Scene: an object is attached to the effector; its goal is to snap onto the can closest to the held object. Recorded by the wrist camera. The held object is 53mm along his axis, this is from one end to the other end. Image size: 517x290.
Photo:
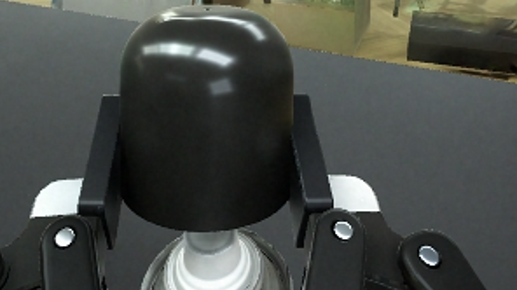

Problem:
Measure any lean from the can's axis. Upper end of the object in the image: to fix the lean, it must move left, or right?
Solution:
left
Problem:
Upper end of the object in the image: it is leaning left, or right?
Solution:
right
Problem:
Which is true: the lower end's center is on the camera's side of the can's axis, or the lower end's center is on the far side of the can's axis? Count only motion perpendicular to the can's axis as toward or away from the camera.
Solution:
far side
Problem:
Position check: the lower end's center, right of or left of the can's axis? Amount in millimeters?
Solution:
right, 1 mm
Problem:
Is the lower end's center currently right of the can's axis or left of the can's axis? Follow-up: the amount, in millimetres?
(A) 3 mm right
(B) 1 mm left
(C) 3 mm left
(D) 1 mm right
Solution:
D
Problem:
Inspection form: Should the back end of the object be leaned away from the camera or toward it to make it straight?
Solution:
The back end should be leaned 13° toward the camera.
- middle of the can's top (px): [209, 231]
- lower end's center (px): [207, 179]
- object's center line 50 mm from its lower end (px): [207, 19]
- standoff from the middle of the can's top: 16 mm
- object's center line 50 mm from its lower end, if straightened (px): [191, 31]
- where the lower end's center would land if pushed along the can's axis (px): [211, 219]
